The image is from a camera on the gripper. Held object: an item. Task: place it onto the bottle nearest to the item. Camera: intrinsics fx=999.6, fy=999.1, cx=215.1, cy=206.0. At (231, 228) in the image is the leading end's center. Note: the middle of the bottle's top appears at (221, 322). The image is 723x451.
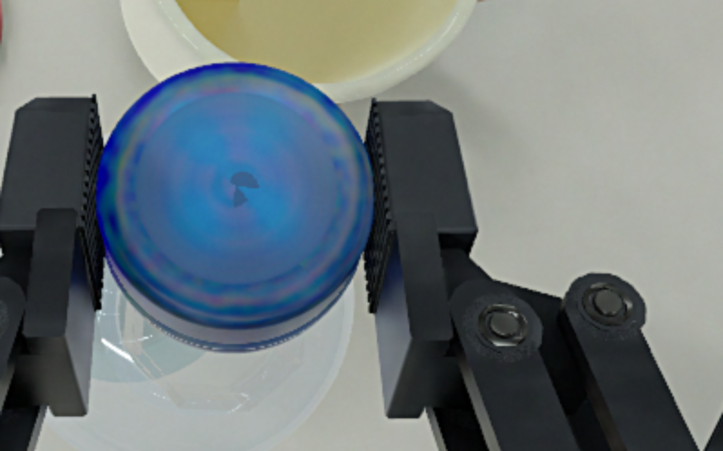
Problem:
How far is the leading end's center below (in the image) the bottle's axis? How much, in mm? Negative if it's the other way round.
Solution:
-13
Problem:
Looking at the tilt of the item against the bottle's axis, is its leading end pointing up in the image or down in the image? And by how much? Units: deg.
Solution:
16 deg down
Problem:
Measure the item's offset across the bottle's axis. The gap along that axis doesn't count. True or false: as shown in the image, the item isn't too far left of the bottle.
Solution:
False
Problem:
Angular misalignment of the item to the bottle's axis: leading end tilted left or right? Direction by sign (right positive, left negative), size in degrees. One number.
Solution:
9
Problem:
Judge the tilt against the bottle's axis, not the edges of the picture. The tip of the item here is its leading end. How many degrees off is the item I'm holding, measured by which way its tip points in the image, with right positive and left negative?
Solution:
9°
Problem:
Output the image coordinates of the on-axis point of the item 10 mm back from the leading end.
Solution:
(234, 204)
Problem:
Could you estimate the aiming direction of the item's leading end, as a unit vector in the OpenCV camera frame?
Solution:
[-0.01, 0.29, 0.96]
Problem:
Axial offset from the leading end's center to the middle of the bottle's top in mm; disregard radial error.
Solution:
Can't tell exactly when looking along the axis: about 12 to 27 mm. A look from the side would help.
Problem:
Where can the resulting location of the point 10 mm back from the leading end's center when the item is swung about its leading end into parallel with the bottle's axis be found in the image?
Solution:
(247, 229)
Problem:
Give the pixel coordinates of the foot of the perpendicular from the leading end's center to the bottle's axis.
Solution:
(242, 335)
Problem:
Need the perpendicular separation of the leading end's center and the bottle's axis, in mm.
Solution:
13
